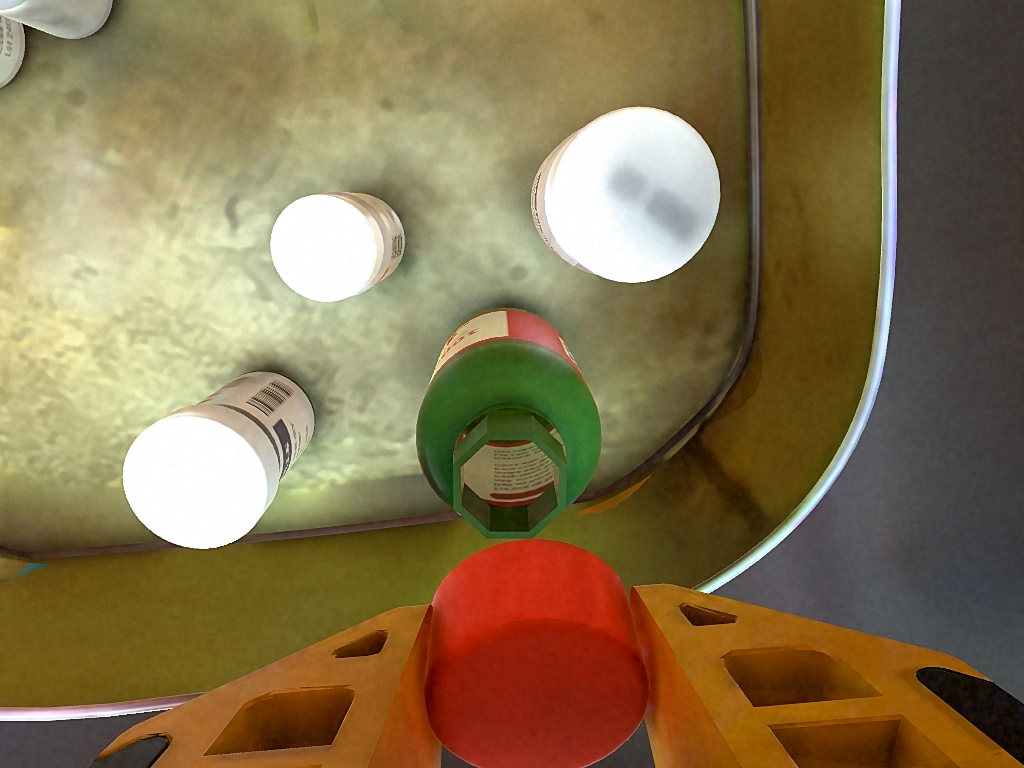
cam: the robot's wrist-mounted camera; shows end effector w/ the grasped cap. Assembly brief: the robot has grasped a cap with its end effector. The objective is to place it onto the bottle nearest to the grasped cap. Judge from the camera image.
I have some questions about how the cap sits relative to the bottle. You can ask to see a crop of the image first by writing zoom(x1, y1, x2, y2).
zoom(390, 370, 780, 760)
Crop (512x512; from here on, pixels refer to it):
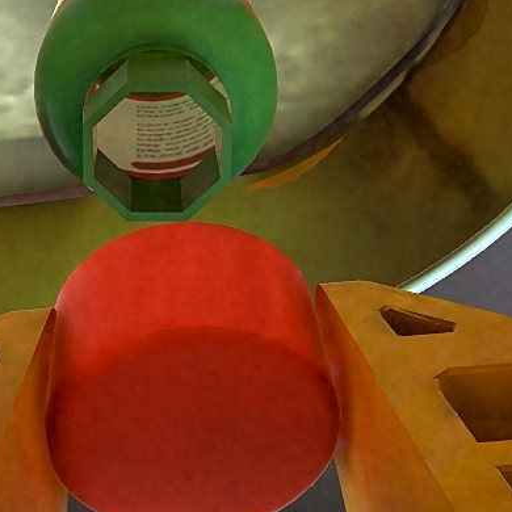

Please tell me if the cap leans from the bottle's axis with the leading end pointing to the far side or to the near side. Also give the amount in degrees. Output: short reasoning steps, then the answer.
If it were straight, the cap would be seen about 33° from end-on
It's seen about 45° from end-on
Its back end leans 45 - 33 = 12° to the far side, so its leading end points to the near side
So: 12° to the near side

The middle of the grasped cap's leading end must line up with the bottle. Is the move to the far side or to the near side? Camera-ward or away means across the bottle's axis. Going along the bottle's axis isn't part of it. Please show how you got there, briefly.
Leading end at (183, 323), bottle at (156, 153)
Gap along the axis ≈ 33.5 mm
Pushed straight on, it lands at (173, 186)
Its miss has a component of 33.9 px to the far side
Scale that way ≈ 6.65 px/mm
Offset = 33.9 / 6.65 = 5.1 mm
So: Near side
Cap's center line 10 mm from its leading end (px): (190, 401)
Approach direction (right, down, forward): [-0.02, -0.25, 0.97]
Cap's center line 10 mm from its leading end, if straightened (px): (188, 383)
